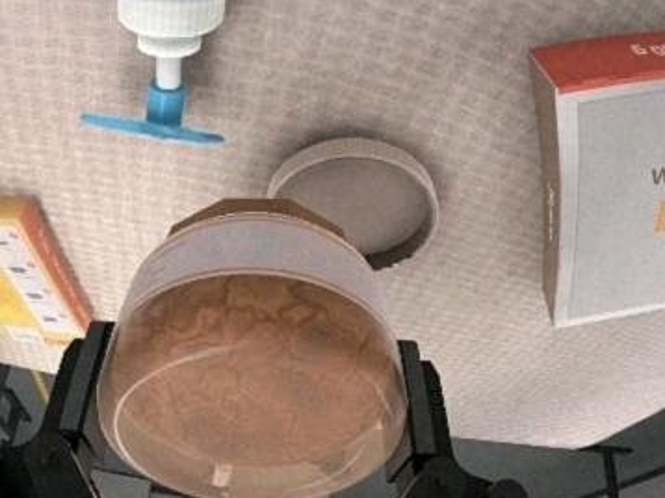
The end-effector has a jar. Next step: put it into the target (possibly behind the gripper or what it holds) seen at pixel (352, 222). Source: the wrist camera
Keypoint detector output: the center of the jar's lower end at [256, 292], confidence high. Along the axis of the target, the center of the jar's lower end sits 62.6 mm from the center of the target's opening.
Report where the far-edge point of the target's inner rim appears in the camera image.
[347, 272]

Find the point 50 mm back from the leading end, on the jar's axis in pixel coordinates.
[250, 407]

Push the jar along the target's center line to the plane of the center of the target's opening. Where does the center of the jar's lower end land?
[268, 176]

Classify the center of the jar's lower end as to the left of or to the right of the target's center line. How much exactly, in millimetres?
Left, 38 mm

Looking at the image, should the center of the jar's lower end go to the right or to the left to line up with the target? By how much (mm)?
Right, 38 mm

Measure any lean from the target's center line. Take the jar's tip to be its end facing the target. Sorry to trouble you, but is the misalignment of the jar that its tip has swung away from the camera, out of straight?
Yes

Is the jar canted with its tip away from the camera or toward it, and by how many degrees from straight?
Tip away from the camera, 15°

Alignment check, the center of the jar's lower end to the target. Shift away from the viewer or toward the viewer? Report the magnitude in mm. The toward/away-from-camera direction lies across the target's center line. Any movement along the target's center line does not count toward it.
Away, 28 mm

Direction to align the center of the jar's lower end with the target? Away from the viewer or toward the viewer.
Away

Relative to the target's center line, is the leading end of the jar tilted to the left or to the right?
Left
